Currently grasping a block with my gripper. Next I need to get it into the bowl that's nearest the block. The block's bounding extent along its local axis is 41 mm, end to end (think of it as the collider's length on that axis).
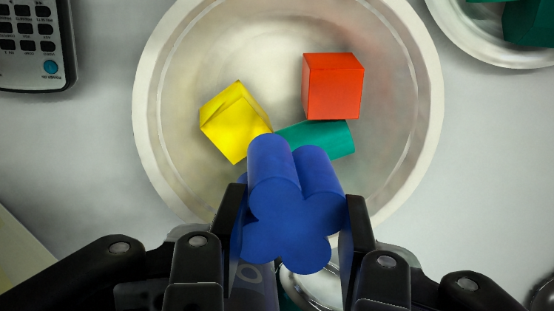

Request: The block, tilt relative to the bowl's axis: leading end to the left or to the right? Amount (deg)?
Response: right, 1°
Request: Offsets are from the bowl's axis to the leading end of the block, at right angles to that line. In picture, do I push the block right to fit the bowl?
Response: Yes
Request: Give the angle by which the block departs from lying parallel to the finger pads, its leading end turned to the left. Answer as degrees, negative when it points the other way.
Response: 8
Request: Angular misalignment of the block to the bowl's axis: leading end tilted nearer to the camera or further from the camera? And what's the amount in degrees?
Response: nearer, 2°
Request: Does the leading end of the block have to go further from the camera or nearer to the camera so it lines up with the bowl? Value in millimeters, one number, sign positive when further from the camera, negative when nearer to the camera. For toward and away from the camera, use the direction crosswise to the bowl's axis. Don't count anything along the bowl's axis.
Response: -10
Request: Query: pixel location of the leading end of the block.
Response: (281, 176)
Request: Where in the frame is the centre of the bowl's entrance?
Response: (291, 124)
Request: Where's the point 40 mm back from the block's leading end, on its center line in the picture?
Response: (290, 228)
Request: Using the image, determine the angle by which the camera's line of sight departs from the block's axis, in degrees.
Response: 27°
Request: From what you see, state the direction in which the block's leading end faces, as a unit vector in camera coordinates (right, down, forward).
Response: [-0.07, -0.42, 0.91]
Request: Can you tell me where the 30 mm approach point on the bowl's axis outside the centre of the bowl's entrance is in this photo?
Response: (298, 145)
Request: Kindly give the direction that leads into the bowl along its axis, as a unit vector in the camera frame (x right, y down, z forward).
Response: [-0.07, -0.38, 0.92]
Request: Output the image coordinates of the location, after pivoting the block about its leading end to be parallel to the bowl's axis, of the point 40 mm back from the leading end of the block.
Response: (291, 223)
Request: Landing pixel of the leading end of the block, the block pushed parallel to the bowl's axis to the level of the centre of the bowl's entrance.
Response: (275, 148)
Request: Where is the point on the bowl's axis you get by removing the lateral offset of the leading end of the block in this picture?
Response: (299, 148)
